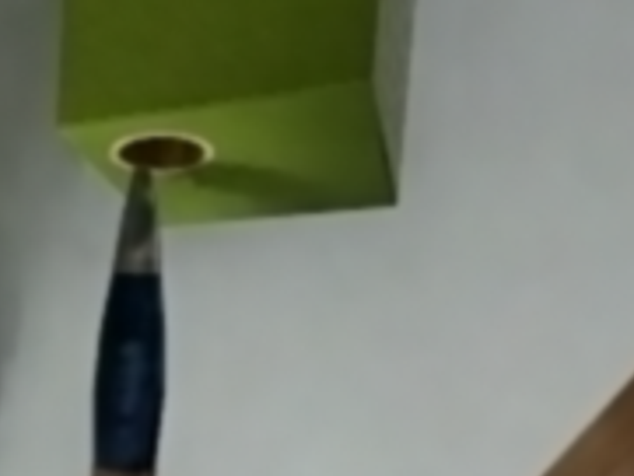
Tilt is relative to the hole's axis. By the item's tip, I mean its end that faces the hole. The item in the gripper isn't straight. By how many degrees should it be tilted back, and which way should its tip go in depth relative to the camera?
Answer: 15°, tip away from the camera
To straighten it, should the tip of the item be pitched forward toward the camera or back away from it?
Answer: The tip should be pitched back away from the camera.
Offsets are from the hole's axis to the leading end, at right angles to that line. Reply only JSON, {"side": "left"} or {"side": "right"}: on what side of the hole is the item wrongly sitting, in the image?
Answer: {"side": "left"}
